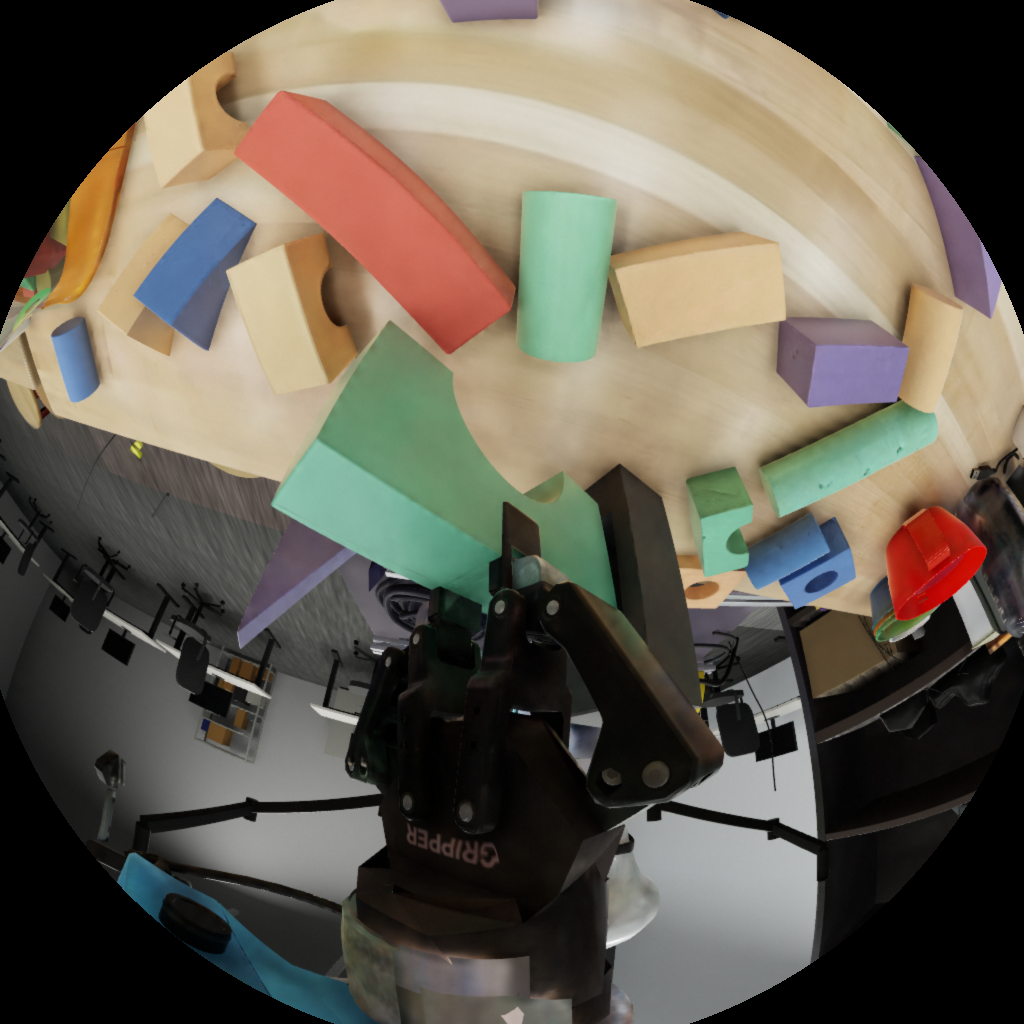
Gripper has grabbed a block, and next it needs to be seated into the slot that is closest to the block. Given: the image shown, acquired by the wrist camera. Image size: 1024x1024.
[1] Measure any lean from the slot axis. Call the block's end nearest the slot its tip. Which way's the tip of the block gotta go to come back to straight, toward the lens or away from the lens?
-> Toward
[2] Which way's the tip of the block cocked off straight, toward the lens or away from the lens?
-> Away
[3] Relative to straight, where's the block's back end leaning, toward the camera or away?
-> It's leaning toward the camera.
